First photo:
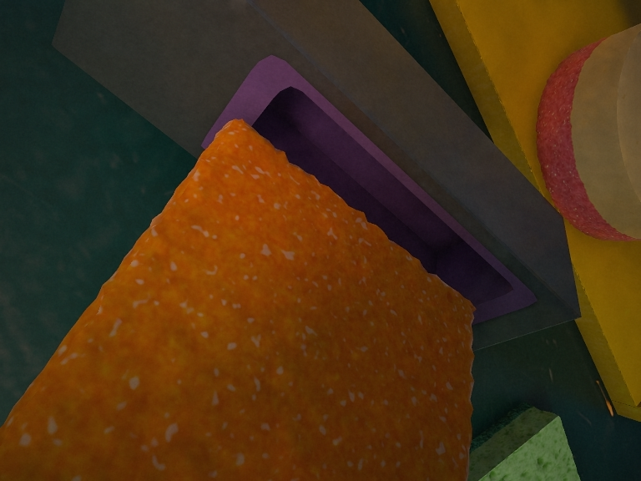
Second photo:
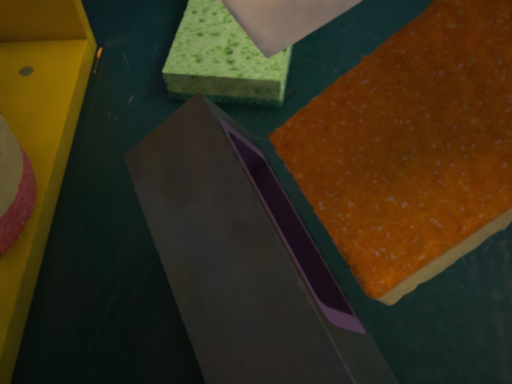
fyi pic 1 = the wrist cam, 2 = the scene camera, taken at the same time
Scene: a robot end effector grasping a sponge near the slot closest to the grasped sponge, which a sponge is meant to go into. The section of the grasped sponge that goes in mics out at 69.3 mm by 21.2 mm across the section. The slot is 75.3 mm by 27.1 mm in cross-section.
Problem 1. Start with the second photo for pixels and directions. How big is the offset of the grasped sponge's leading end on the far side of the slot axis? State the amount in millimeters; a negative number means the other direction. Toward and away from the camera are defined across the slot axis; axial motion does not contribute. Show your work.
The second photo: leading end at [322, 218], slot at [287, 218]
The first photo: leading end at [339, 237], slot at [374, 224]
Let g be the gap along the axis, d the offset away from the second photo's camera, and s the offset downward in the second photo
s ≈ 7.1 mm
In the second photo it looks 9.4 mm out along the axis: 0.97 g + 0.22 d = 9.4
In the first photo it looks 4.8 mm out along the axis: 0.68 g + 0.73 d - 0.05 s = 4.8
Solving: g = 10.3 mm, d = -2.5 mm
Final answer: -2.5
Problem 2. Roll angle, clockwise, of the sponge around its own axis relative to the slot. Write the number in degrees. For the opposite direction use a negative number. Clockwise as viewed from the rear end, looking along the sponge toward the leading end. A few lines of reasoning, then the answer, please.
Across its leading end, its midline runs from [278, 147] to [377, 304]
Matched to the slot, that would run from [279, 149] to [376, 304]
So it's rolled about 2° counterclockwise
Final answer: -2
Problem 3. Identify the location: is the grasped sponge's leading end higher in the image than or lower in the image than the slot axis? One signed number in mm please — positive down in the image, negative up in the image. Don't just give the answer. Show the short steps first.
Leading end at [322, 218], slot at [287, 218]
Gap along the axis ≈ 10.3 mm
Pushed straight in, it lands at [298, 236]
Its miss has a component of 21.0 px down in the image
Scale that way ≈ 2.96 px/mm
Offset = 21.0 / 2.96 = 7.1 mm
Final answer: +7.1
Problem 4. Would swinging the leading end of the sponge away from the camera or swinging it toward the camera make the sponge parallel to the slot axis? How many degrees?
Away, 1°
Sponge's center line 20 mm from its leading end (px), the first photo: [317, 308]
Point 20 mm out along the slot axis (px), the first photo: [359, 286]
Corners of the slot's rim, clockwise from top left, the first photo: [290, 80], [517, 289], [433, 322], [224, 155]
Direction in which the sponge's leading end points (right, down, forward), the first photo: [0.25, -0.69, 0.67]
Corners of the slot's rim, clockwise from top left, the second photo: [225, 128], [263, 158], [355, 318], [320, 303]
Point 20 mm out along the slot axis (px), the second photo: [333, 183]
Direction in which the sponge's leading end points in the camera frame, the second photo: [-0.77, 0.60, 0.23]
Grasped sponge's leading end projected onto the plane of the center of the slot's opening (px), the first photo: [349, 208]
